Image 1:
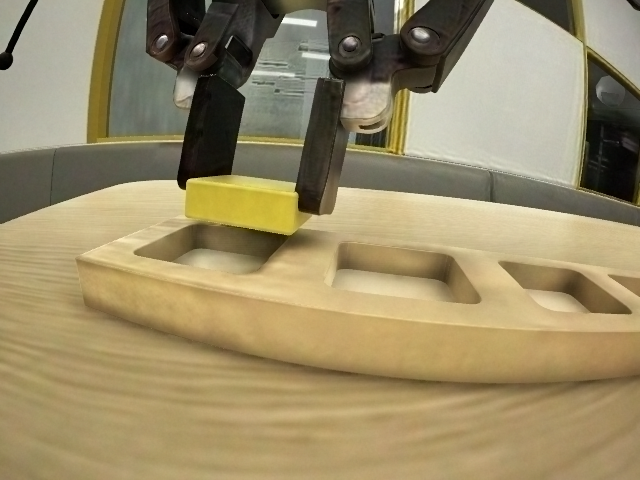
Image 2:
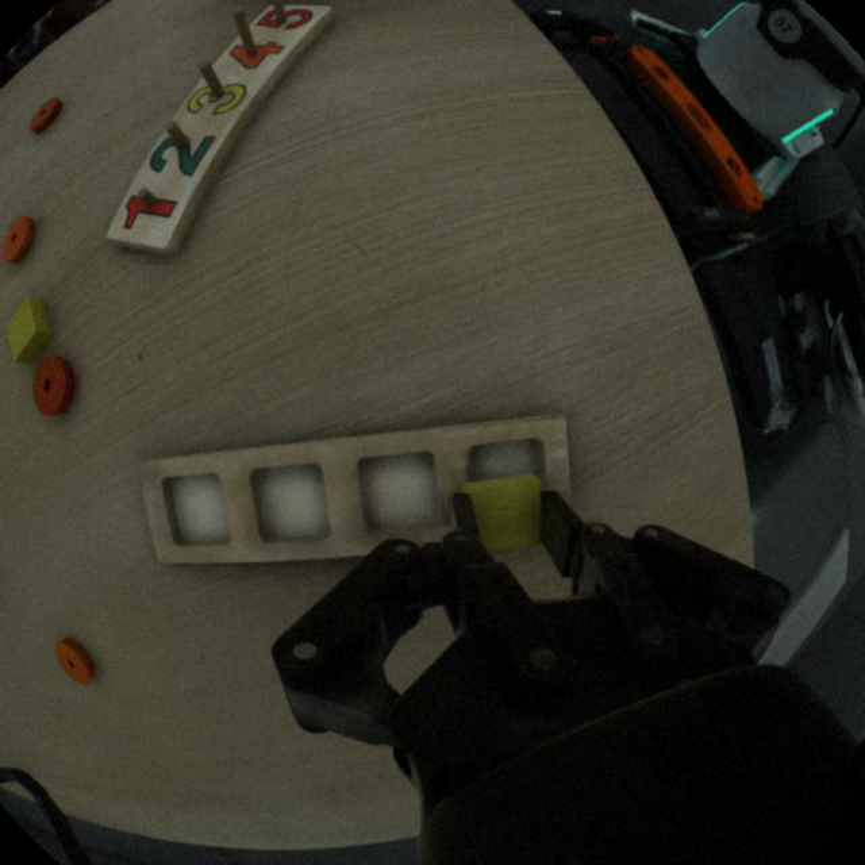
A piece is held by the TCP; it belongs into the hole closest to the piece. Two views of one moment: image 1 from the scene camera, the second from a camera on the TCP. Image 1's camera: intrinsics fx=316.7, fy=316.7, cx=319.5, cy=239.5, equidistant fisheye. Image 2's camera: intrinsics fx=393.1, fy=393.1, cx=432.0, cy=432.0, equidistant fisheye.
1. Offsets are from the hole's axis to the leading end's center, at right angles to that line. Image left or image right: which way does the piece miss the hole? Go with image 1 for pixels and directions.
Image right

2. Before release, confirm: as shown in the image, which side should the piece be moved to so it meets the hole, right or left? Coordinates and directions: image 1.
Left

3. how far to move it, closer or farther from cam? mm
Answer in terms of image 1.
closer, 8.2 mm

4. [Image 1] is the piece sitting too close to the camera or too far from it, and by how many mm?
too far from the camera, 8.2 mm

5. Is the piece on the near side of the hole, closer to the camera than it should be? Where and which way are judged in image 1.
No

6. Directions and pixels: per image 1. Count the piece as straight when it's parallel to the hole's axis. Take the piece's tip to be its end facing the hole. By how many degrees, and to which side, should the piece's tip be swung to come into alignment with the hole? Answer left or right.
4 degrees, right
